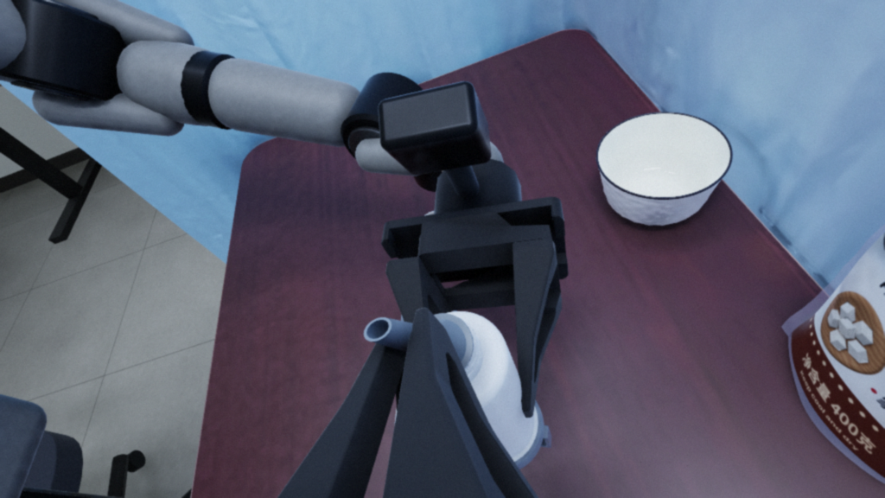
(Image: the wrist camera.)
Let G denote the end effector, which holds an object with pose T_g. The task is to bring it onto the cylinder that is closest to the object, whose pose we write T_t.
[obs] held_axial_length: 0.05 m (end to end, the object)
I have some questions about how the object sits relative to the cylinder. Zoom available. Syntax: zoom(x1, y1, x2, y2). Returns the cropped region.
zoom(330, 140, 600, 410)
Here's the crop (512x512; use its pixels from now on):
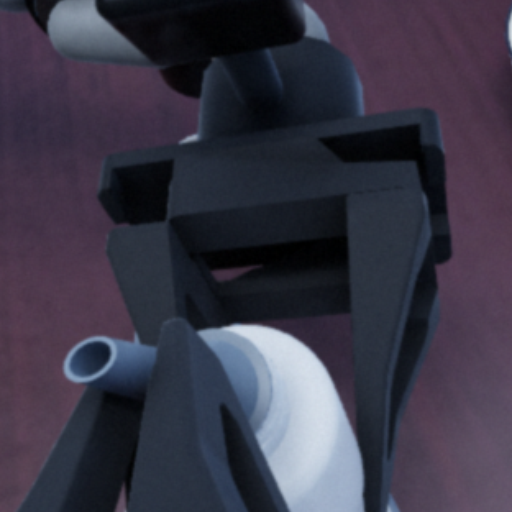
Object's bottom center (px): [213, 390]
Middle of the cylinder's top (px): [214, 388]
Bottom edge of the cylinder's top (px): [214, 452]
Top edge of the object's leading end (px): [207, 330]
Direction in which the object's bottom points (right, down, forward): [0.35, 0.29, 0.89]
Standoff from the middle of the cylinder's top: 6.7 mm
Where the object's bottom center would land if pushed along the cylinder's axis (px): [223, 403]
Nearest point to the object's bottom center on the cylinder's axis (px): [204, 375]
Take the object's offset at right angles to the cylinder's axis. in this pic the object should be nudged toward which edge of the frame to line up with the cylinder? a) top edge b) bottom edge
a
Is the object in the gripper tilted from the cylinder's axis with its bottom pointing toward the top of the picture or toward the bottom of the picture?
Up
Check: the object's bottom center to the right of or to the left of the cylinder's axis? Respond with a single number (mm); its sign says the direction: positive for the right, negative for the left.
+1.8
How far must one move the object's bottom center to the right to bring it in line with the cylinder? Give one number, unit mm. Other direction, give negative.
-1.8
